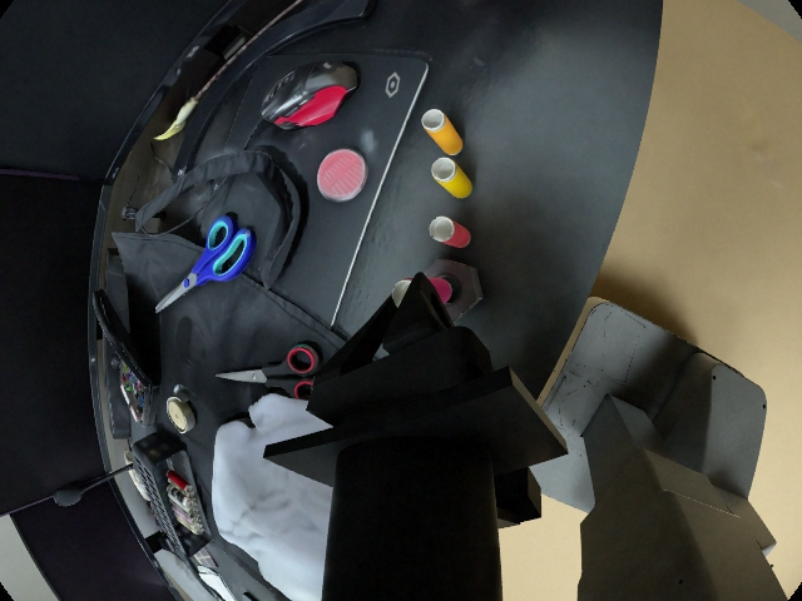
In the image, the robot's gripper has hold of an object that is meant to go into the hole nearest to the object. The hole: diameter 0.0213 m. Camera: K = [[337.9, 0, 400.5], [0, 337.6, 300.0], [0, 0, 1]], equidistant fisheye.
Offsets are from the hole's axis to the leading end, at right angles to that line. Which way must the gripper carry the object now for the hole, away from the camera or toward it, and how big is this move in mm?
Away from the camera, 2 mm.
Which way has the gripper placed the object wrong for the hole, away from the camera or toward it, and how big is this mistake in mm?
Toward the camera, 2 mm.
